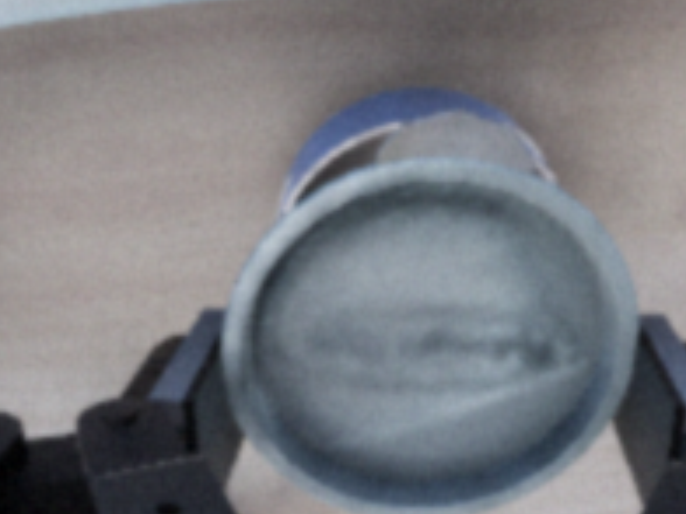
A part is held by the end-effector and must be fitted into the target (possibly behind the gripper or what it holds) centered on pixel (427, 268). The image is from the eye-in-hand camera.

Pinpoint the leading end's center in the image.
(429,335)

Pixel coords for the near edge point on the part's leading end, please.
(398,173)

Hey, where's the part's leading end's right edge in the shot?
(598,301)

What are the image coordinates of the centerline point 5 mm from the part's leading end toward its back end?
(432,351)

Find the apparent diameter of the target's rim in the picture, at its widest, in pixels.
298

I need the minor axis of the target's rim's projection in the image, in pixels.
264

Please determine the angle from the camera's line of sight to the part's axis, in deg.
30

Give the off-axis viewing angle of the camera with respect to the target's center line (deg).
27

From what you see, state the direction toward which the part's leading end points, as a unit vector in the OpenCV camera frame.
[-0.08, -0.40, 0.91]

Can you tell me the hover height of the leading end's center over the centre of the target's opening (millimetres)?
34

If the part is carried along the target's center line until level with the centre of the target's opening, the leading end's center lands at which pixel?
(413,246)

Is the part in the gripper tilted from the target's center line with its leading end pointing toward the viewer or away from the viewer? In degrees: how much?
1° away

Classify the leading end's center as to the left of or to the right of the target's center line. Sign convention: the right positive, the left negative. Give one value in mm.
-2

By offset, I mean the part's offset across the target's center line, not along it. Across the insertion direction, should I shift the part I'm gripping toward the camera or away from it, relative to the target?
I should shift it away from the camera.

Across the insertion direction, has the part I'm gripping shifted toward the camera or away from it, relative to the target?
It has shifted toward the camera.
